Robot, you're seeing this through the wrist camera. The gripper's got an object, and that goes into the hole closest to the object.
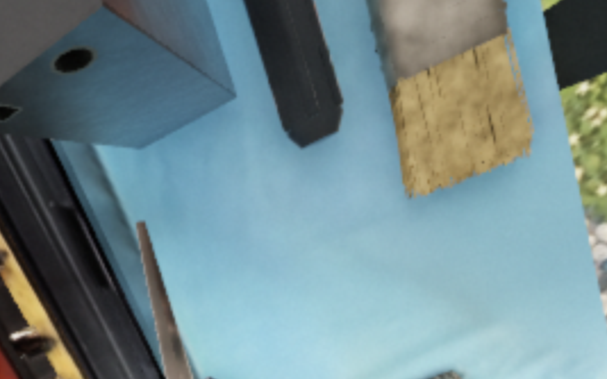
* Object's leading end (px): [140, 222]
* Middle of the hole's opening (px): [74, 60]
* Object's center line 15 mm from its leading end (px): [158, 296]
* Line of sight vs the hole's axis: 66.1°
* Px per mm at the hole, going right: 5.8
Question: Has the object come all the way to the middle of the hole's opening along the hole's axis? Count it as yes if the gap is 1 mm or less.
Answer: No
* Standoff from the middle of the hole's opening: 28.2 mm
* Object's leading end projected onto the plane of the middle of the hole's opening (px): [74, 66]
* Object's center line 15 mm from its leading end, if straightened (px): [169, 292]
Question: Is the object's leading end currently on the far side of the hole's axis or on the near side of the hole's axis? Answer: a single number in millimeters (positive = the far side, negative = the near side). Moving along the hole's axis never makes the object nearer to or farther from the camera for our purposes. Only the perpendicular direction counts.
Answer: +1.8
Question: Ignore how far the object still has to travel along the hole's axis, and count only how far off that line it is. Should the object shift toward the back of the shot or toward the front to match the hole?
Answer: Toward the front
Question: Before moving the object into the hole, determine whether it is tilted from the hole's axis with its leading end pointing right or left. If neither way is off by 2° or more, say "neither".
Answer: Right
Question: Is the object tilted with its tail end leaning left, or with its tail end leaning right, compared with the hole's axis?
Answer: Left
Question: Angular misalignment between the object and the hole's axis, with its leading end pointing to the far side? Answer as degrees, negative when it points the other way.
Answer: +10.4
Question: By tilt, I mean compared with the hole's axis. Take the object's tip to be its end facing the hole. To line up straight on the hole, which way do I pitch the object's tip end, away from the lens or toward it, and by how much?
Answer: Toward the lens, 10.4°
